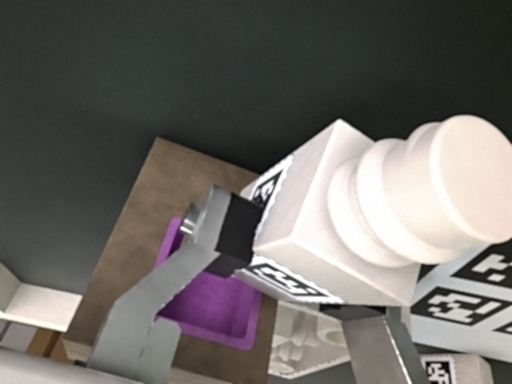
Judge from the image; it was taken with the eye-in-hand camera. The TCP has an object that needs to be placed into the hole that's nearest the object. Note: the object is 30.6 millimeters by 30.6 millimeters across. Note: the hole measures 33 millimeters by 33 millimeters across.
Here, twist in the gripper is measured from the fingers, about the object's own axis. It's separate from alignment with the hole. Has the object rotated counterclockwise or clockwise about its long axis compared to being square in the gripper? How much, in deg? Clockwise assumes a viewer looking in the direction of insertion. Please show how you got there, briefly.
Across its leading end, its midline runs from (244, 282) to (276, 208)
Square in the fingers, that would run from (249, 284) to (272, 206)
So it's rolled about 7° clockwise
Answer: clockwise, 7°

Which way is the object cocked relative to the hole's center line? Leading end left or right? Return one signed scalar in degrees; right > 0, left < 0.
-3

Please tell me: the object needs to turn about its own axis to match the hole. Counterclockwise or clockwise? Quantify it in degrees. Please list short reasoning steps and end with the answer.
Across its leading end, its midline runs from (244, 282) to (276, 208)
Matched to the hole, that would run from (249, 285) to (271, 206)
So it's rolled about 8° clockwise
Answer: counterclockwise, 8°

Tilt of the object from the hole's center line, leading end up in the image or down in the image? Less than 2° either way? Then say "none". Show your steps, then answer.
Leading end at (261, 244)
50 mm back along its center line: (341, 219)
If it were straight, that would be at (329, 163)
The difference has a component of 49.6 px down in the image
At about 3.39 px/mm, that's 49.6 / 3.39 = 14.6 mm
Its back end leans asin(14.6 / 50) = 17° that way, so its leading end points up in the image
Answer: up

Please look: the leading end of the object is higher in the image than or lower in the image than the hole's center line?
higher

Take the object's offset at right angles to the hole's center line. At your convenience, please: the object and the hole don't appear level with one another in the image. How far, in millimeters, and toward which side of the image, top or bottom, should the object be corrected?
Toward the bottom, 12.3 mm
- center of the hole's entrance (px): (210, 279)
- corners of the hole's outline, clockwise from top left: (178, 224), (261, 252), (245, 340), (147, 312)
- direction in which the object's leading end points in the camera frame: [-0.37, 0.24, 0.90]
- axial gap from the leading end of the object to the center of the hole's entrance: 8.3 mm
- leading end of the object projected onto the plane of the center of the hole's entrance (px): (253, 253)
